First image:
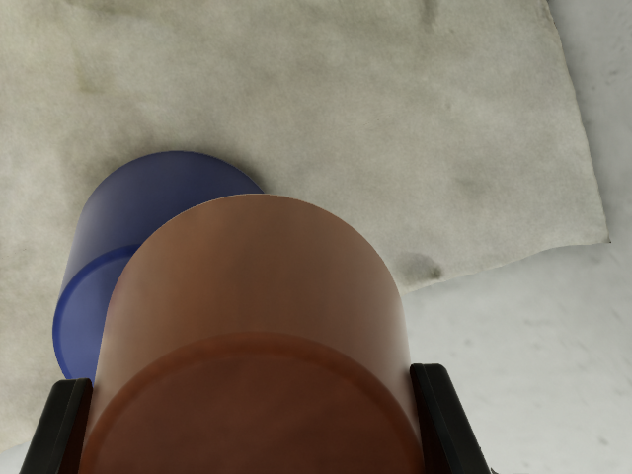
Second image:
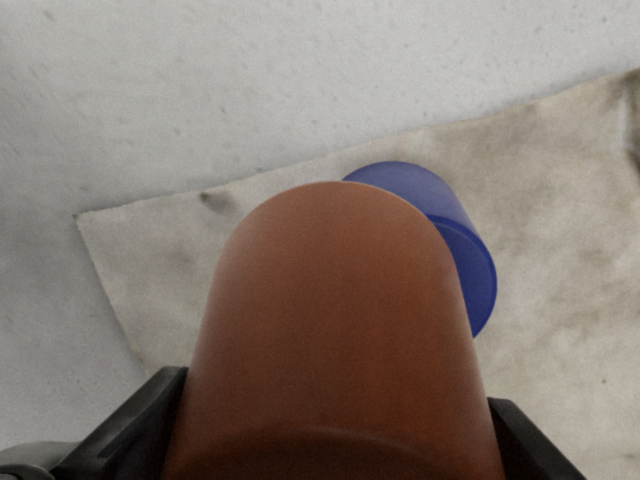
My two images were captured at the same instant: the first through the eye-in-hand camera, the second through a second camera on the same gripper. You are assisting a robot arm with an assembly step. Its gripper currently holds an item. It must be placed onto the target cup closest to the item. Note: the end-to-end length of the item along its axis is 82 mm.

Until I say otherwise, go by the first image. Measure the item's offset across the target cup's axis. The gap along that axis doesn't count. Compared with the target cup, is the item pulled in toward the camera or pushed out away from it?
Pulled in
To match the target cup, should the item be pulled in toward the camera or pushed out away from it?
Pushed out
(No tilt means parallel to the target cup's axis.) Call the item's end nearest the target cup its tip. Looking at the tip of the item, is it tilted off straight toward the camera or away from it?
Away
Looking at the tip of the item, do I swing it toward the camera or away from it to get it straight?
Toward
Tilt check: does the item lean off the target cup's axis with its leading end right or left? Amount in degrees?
Right, 2 deg
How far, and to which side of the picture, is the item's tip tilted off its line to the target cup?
2° to the right
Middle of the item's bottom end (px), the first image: (257, 340)
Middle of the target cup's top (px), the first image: (152, 341)
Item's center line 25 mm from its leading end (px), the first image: (257, 374)
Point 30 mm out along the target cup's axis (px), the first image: (134, 394)
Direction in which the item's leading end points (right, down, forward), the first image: [-0.07, -0.17, 0.98]
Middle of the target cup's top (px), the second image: (418, 293)
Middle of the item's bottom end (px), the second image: (334, 298)
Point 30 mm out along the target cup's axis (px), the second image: (439, 335)
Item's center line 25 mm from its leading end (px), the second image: (333, 342)
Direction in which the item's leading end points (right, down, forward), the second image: [0.04, -0.35, 0.94]
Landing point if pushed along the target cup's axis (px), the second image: (334, 291)
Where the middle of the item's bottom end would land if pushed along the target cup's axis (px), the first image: (257, 331)
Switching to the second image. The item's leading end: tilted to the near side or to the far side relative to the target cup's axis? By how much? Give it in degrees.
Near side, 6 deg
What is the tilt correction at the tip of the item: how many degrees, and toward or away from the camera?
6° away from the camera
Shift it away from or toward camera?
Away
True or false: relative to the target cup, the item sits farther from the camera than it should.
False
